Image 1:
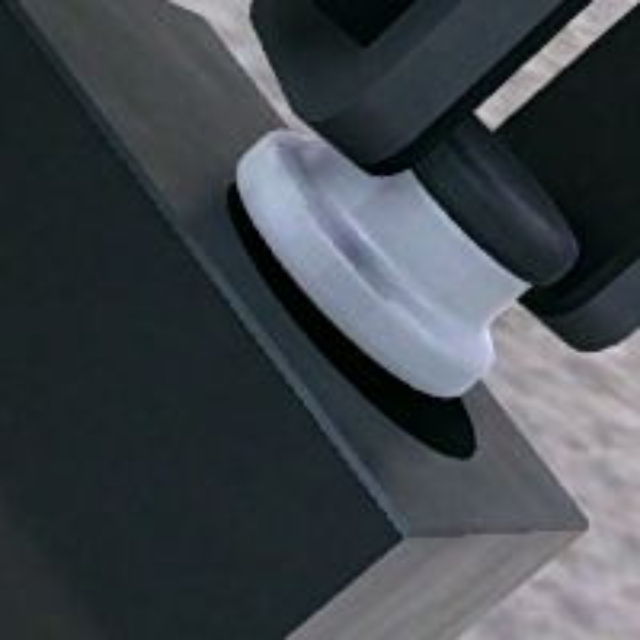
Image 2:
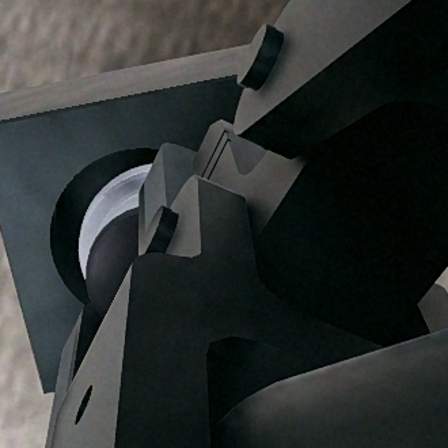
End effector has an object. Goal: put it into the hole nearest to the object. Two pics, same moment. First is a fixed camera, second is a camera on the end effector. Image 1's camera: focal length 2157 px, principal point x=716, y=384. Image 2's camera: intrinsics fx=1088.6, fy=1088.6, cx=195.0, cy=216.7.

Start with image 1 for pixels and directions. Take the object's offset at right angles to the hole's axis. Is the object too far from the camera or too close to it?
Too far from the camera, by 1 mm.
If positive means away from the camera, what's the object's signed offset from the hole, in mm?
+1 mm
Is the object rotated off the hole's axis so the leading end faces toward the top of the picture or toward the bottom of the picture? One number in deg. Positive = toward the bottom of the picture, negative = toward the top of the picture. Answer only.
1.4
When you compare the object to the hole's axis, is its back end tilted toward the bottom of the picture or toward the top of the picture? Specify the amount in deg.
up, 1.4°
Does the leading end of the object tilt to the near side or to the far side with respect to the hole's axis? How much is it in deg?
0.0°
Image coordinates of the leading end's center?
x=346, y=283
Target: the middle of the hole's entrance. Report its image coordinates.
x=355, y=319
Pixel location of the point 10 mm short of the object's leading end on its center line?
x=447, y=191
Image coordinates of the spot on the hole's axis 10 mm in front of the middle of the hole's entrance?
x=459, y=230
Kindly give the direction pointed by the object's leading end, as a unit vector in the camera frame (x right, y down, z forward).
[-0.75, 0.65, 0.14]
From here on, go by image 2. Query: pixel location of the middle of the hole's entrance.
x=144, y=239
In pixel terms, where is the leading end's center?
x=164, y=242
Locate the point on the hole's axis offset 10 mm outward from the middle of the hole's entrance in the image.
x=142, y=265
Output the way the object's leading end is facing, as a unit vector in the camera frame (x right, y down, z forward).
[-0.04, -0.31, 0.95]
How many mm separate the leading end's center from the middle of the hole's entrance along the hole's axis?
1 mm
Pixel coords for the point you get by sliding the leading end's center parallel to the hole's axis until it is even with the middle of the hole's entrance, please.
x=164, y=239
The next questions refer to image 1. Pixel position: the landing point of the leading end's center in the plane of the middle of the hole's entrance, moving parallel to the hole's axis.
x=336, y=291
